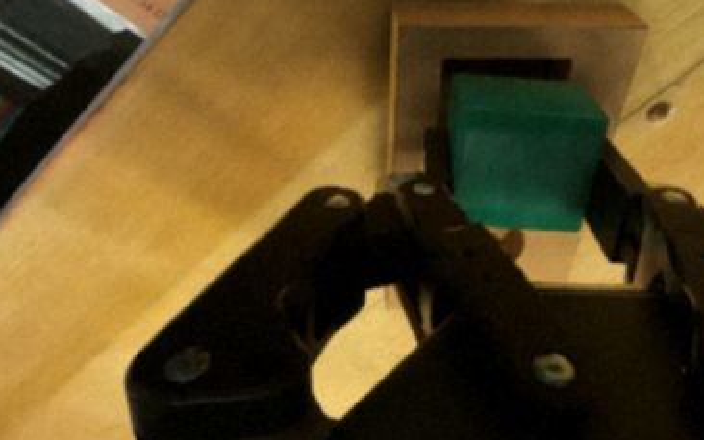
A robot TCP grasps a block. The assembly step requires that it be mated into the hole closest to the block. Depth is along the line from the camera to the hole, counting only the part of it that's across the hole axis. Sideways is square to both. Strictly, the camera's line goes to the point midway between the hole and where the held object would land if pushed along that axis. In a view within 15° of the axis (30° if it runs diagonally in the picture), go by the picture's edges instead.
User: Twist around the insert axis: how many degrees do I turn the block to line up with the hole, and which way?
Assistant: 2°, counterclockwise
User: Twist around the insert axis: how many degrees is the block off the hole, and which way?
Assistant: 2°, clockwise
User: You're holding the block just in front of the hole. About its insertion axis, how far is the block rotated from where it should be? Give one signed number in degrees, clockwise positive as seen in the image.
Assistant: +2°
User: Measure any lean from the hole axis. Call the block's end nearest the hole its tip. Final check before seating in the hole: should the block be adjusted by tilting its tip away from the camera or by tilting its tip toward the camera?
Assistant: It should be adjusted by tilting its tip 10° toward the camera.
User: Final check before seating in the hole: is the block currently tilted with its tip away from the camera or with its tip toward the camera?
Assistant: It is tilted with its tip 10° away from the camera.
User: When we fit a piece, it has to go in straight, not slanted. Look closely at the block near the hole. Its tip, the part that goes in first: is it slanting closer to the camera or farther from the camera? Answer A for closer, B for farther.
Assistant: B
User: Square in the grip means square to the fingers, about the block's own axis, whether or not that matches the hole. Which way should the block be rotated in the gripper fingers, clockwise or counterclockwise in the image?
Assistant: Counterclockwise
